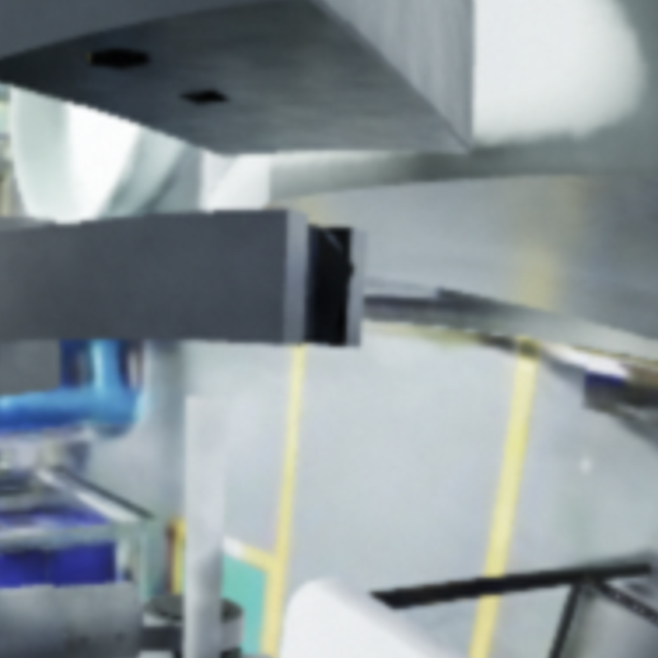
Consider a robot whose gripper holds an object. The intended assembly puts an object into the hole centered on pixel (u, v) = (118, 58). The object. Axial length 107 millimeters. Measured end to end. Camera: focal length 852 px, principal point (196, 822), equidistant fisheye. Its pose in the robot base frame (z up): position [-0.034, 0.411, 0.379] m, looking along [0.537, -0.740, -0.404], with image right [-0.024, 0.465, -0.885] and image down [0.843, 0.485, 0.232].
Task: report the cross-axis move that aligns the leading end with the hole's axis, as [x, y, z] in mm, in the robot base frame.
[0.1, -4.6, 7.6]
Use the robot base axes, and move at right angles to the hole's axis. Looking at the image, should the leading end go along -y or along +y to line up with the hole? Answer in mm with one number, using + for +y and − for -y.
-5
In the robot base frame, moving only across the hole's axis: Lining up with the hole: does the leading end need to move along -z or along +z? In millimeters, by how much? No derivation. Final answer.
+z, 8 mm
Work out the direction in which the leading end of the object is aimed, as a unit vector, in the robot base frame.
[-1.00, 0.02, 0.02]
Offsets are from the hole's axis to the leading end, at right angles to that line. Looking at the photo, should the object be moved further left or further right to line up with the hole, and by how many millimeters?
Further left, 9 mm
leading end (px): (206, 397)
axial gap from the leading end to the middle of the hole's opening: 35 mm
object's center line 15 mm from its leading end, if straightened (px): (203, 545)
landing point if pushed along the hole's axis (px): (214, 57)
